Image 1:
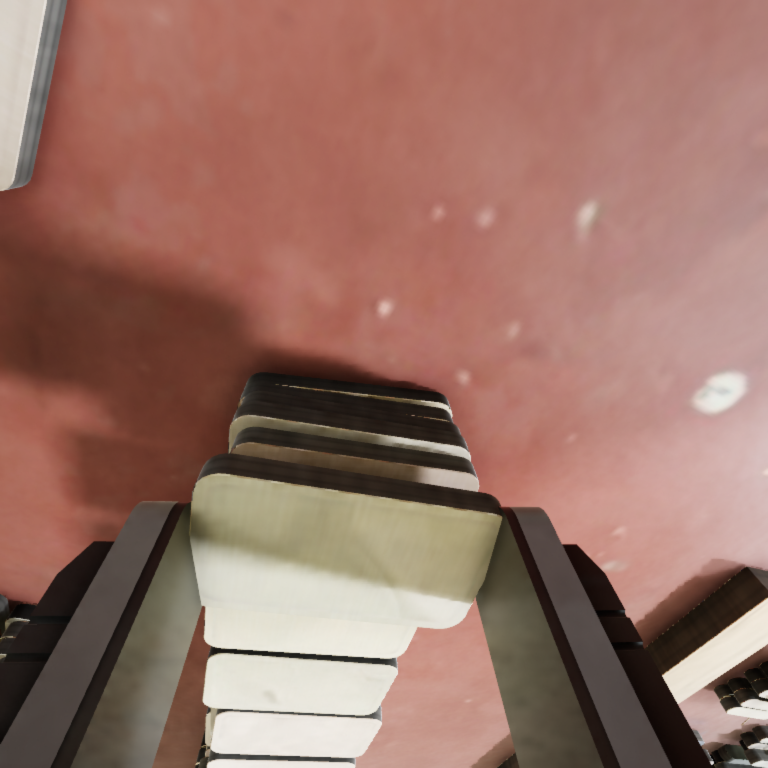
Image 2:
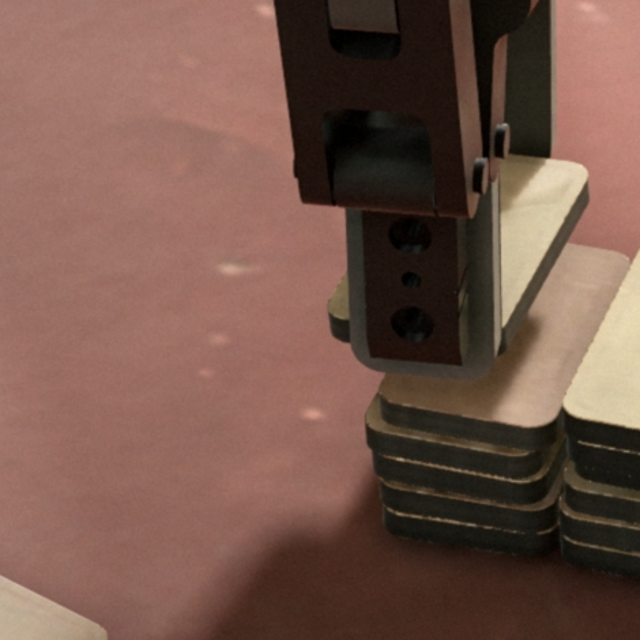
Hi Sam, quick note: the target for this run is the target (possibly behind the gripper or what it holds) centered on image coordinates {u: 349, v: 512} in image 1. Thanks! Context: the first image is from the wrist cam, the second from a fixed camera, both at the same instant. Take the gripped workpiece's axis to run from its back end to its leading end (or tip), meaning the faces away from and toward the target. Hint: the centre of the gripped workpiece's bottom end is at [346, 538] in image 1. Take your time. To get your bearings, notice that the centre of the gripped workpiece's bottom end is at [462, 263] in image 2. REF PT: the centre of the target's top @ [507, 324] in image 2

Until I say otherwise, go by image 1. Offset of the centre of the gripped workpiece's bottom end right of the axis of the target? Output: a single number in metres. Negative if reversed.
-0.0005
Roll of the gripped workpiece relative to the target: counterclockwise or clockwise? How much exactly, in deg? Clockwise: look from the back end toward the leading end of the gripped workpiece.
Clockwise, 1°
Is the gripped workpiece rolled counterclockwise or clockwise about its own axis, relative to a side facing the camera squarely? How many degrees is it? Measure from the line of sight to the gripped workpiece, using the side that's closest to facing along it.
Clockwise, 12°
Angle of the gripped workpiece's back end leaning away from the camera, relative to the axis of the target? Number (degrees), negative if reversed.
-4
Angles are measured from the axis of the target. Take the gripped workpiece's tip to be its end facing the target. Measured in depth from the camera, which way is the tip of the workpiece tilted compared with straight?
Away from the camera
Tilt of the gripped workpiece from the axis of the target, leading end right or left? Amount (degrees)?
0°
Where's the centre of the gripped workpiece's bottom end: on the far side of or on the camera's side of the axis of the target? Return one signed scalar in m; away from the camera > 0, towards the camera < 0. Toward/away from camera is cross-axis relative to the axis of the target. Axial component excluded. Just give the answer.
-0.0067
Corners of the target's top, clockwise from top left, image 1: [228, 438], [487, 475], [441, 568], [221, 546]
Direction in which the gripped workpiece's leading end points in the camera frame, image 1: [-0.07, -0.47, 0.88]
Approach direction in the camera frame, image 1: [-0.06, -0.53, 0.85]
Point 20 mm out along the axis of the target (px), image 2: [504, 220]
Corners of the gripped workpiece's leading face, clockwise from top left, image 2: [427, 168], [597, 189], [499, 365], [322, 340]
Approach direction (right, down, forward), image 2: [0.03, 0.82, 0.57]
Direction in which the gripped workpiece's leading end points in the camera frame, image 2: [0.10, 0.82, 0.56]
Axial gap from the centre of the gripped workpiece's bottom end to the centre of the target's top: 0.0117 m
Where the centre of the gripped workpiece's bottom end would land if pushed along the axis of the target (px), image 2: [464, 324]
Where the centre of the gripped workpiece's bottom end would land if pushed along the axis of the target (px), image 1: [347, 487]
